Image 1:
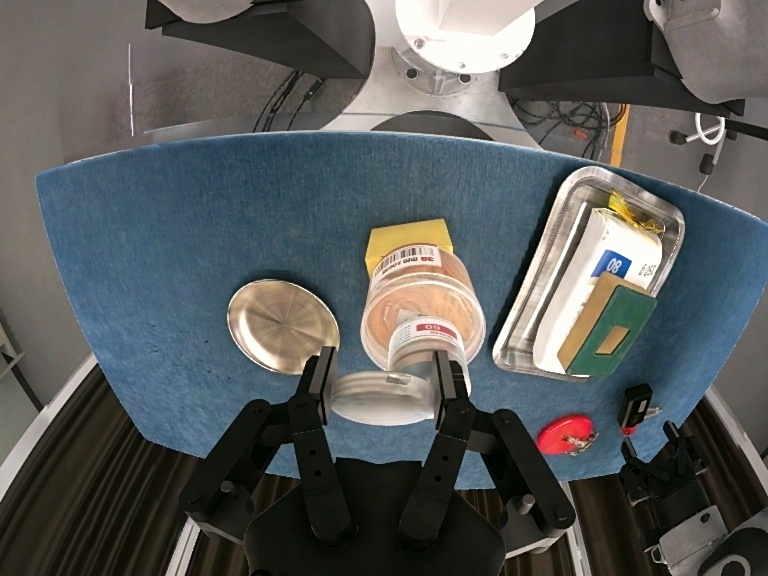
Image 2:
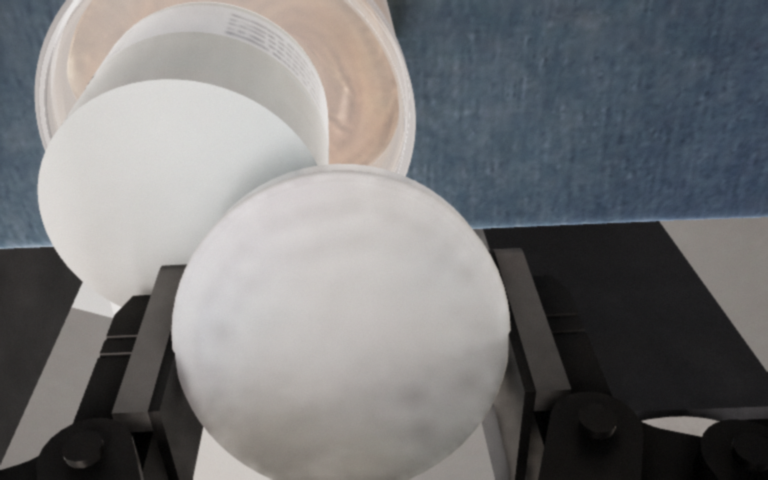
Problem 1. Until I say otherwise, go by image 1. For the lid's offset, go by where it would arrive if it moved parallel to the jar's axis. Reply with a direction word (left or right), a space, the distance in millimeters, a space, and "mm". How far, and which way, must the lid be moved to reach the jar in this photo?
right 24.5 mm
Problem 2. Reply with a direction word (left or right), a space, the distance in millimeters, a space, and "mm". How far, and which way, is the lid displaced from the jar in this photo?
left 24.5 mm
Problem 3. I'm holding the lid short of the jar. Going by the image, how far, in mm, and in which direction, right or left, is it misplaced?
24.5 mm, left
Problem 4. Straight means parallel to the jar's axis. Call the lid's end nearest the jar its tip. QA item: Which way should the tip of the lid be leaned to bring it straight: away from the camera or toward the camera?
The tip should be leaned 20.8° away from the camera.
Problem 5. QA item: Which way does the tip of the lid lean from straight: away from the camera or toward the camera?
The tip leans 20.8° toward the camera.
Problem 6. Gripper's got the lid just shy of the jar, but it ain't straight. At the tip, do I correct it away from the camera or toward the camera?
Away
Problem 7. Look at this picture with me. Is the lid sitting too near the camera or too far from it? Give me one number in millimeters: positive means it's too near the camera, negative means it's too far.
+15.3 mm
